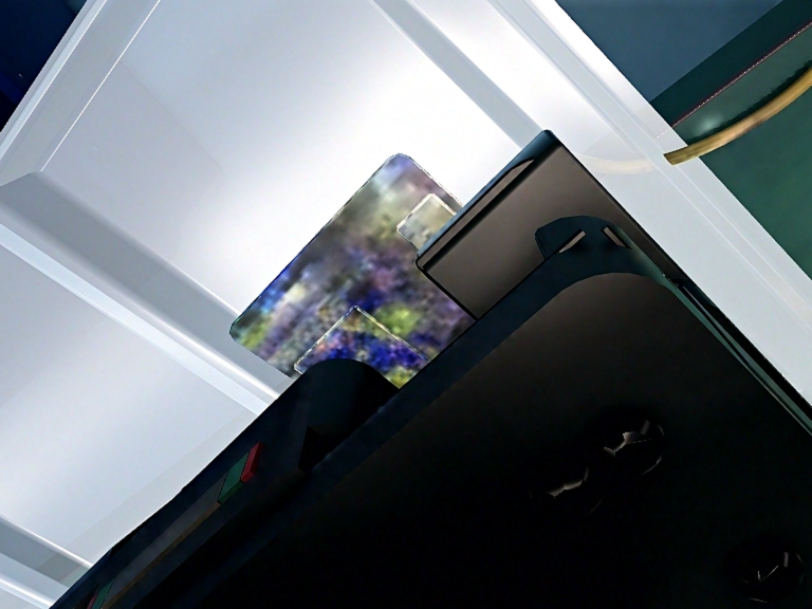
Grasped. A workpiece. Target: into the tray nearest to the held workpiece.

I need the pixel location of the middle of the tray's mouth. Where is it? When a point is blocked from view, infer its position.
[418, 292]

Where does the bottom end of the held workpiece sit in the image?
[417, 330]

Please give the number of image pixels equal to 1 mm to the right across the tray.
4.3

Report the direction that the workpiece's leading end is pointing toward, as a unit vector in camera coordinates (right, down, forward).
[-0.06, -0.51, 0.86]

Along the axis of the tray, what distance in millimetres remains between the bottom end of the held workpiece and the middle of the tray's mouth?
4 mm

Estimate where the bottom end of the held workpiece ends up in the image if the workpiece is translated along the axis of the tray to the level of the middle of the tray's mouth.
[416, 321]

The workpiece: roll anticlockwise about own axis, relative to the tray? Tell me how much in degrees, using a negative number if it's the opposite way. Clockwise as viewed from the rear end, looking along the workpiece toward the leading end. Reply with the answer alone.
-1

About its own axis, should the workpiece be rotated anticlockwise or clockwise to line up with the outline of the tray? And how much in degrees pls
1° anticlockwise

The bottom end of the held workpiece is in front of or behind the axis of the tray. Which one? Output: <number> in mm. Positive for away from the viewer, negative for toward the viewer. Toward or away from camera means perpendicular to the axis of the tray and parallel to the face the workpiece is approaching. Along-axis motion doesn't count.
8

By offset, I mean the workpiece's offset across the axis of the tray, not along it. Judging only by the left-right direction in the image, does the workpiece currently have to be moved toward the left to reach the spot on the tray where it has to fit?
No

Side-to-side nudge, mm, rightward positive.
1 mm

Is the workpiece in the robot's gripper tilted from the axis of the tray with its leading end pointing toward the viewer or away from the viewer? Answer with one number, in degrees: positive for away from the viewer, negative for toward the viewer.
-5

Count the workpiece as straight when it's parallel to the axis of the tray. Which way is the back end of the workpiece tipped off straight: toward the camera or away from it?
The back end is tipped away from the camera.
